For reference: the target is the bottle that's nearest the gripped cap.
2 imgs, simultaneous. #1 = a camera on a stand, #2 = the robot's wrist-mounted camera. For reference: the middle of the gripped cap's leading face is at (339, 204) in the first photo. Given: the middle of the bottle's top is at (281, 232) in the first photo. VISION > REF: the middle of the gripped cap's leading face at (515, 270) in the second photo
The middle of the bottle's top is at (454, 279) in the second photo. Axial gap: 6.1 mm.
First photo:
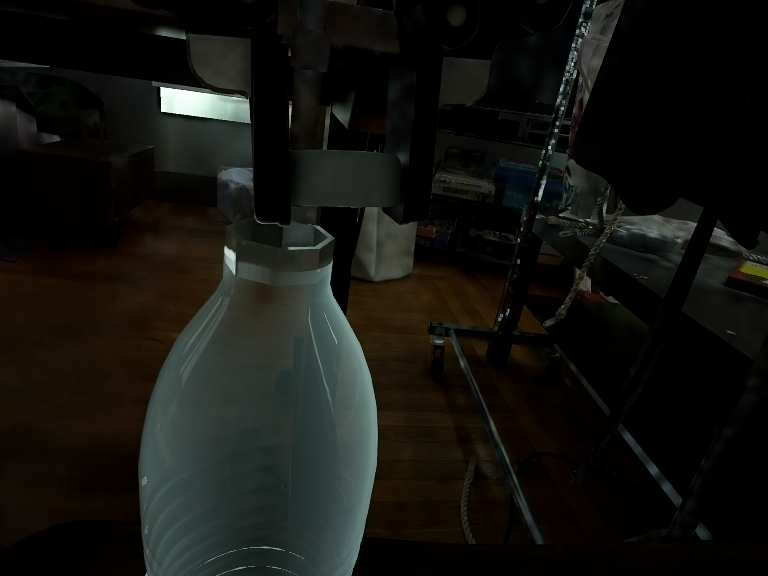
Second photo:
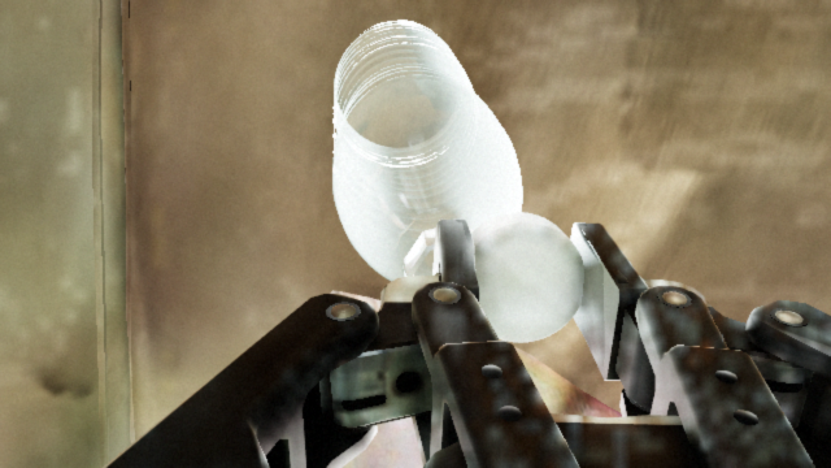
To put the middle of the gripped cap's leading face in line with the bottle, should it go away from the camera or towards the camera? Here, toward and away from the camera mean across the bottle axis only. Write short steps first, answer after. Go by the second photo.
The second photo: leading end at (515, 270), bottle at (454, 279)
The first photo: leading end at (339, 204), bottle at (281, 232)
Let g be the gap along the axis, d the offset away from the second photo's camera, and s the offset to the right in the second photo
s ≈ 15.3 mm
In the second photo it looks 1.6 mm out along the axis: 0.53 g + 0.84 d - 0.07 s = 1.6
In the first photo it looks 7.9 mm out along the axis: 0.96 g - 0.26 d + 0.13 s = 7.9
Solving: g = 6.0 mm, d = -0.6 mm
=> Away
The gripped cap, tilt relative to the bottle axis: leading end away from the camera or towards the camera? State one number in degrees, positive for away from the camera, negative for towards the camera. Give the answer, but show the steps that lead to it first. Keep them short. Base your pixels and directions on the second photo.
If it were straight, the gripped cap would be seen about 33° from end-on
It's seen about 21° from end-on
Its back end leans 33 - 21 = 12° towards the camera, so its leading end points away from the camera
=> 12
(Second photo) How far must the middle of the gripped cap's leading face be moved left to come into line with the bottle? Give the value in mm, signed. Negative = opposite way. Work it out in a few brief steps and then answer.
Leading end at (515, 270), bottle at (454, 279)
Gap along the axis ≈ 6.1 mm
Pushed straight on, it lands at (510, 258)
Its miss has a component of 59.9 px right
Scale that way ≈ 3.91 px/mm
Offset = 59.9 / 3.91 = 15.3 mm
=> 15.3
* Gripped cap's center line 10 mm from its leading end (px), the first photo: (339, 162)
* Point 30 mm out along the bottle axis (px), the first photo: (290, 93)
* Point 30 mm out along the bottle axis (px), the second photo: (473, 350)
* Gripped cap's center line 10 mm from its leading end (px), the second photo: (522, 283)
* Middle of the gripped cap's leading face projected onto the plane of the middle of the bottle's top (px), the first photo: (336, 228)
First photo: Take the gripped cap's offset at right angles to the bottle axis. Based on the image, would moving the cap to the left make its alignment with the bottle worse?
No
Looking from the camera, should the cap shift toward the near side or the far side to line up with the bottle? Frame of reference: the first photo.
Near side
